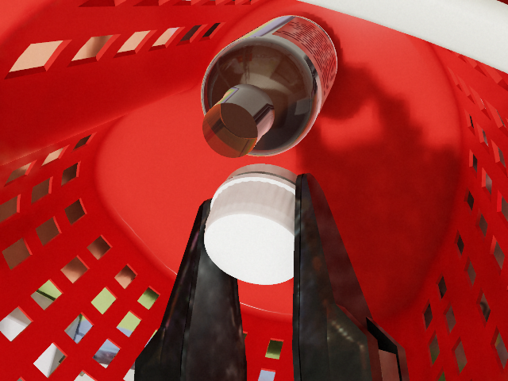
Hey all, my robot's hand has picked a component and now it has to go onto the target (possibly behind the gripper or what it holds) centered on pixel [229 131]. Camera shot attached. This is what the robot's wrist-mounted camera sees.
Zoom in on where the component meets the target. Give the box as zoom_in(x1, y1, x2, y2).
zoom_in(160, 70, 430, 340)
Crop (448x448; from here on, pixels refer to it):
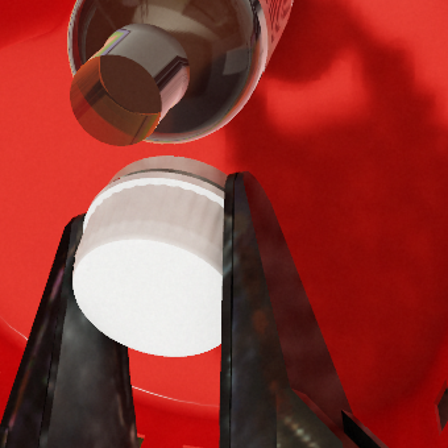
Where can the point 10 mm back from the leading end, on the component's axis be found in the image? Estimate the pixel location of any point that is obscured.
(163, 271)
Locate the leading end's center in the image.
(179, 218)
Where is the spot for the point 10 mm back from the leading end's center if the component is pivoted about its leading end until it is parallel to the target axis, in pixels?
(160, 255)
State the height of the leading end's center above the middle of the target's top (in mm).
16.7
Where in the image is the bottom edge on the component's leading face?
(182, 274)
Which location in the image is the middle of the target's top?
(115, 101)
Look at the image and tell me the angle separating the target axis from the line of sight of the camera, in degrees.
26.6
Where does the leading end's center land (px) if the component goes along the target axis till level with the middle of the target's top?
(205, 167)
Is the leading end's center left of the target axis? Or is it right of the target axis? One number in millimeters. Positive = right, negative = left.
14.0
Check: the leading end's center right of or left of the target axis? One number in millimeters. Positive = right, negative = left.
14.0
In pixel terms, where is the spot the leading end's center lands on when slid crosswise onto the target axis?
(77, 144)
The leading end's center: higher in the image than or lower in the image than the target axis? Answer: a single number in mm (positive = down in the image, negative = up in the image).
9.1
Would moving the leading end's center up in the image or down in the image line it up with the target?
up
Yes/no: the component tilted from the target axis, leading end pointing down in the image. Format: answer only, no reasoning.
no
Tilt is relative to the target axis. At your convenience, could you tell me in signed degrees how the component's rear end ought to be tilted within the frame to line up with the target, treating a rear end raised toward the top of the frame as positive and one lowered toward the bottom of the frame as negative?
+13.6°
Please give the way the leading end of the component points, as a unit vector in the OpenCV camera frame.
[0.23, -0.64, 0.73]
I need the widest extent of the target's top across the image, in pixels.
98
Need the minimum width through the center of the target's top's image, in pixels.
86
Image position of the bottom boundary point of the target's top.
(116, 146)
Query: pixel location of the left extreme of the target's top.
(69, 97)
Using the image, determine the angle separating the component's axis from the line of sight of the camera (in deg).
43.4
